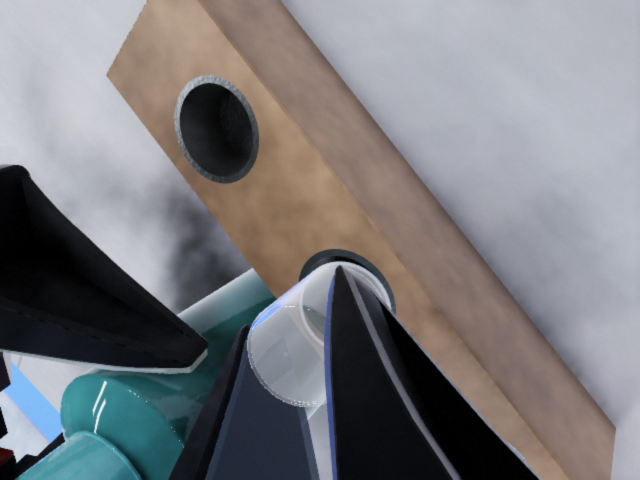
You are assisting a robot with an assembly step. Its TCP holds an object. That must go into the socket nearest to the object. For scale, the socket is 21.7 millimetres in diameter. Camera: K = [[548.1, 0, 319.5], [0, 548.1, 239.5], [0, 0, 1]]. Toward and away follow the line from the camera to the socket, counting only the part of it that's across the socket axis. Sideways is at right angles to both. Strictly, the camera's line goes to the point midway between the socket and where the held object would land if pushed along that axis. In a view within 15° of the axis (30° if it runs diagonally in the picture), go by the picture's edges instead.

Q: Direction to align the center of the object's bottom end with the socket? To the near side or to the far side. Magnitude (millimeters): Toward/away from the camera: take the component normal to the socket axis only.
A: 5.0 mm to the far side
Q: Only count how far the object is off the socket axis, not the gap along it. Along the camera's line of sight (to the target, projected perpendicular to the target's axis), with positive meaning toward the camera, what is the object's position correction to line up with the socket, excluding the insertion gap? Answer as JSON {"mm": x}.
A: {"mm": -5.0}
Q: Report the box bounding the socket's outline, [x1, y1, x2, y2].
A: [304, 256, 388, 342]
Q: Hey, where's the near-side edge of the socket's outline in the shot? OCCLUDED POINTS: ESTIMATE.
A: (373, 273)
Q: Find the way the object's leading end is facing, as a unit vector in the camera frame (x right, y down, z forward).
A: [0.37, -0.22, 0.90]
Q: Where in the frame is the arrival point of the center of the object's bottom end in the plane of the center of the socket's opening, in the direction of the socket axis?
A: (361, 292)
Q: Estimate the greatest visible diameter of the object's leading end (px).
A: 98
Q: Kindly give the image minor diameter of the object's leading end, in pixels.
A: 86
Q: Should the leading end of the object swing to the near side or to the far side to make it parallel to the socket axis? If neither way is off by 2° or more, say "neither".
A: Near side
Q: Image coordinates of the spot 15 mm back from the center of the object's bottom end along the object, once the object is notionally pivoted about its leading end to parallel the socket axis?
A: (307, 343)
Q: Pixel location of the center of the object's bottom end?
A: (344, 308)
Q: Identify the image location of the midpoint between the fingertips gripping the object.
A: (311, 311)
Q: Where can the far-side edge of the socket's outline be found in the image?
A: (319, 324)
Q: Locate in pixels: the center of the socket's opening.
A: (344, 300)
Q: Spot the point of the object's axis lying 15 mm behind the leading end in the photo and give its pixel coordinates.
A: (317, 334)
